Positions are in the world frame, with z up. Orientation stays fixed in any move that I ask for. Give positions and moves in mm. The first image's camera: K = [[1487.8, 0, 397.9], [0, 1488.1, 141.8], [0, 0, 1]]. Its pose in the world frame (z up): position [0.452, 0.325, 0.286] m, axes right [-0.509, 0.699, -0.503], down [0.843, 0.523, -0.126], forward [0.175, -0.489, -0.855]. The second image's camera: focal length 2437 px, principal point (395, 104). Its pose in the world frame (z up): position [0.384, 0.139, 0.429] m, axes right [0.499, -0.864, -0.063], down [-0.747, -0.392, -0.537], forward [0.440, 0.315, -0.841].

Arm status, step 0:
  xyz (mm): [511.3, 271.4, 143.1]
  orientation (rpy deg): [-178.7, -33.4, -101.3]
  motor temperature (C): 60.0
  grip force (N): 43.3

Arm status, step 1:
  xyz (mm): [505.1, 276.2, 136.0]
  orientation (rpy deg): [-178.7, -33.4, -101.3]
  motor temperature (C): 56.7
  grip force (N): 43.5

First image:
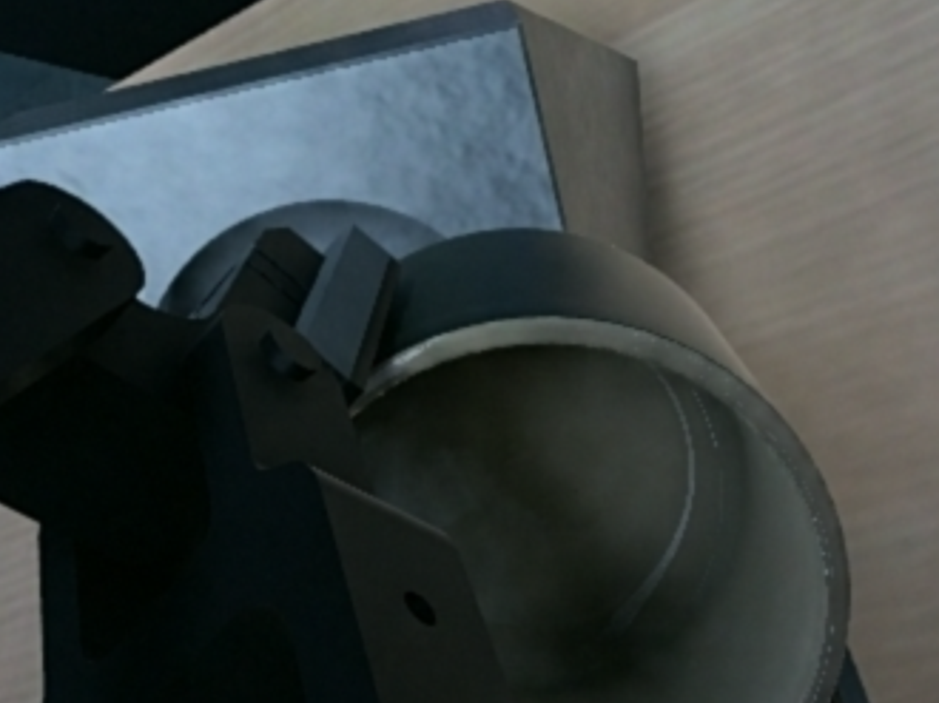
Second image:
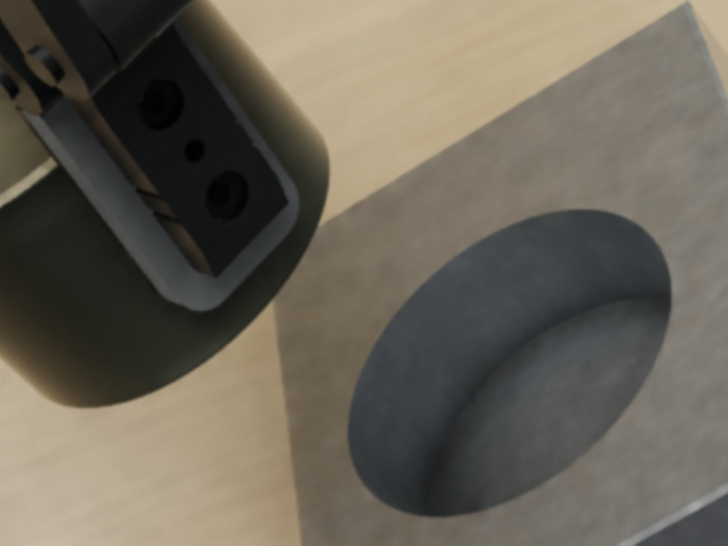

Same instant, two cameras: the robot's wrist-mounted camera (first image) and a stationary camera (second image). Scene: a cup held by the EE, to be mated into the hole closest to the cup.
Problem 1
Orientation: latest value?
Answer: [-178.7, -33.4, -101.3]

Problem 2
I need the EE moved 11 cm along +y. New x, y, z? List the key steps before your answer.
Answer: Now at [505.1, 276.2, 136.0]
Move by [0.0, 110.0, 0.0]
x: 505.1 + 0.0 = 505.1
y: 276.2 + 110.0 = 386.2
z: 136.0 + 0.0 = 136.0
Final answer: [505.1, 386.2, 136.0]

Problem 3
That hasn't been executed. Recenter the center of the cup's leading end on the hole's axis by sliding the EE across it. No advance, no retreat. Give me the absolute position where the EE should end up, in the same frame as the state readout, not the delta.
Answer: [525.7, 262.9, 145.6]
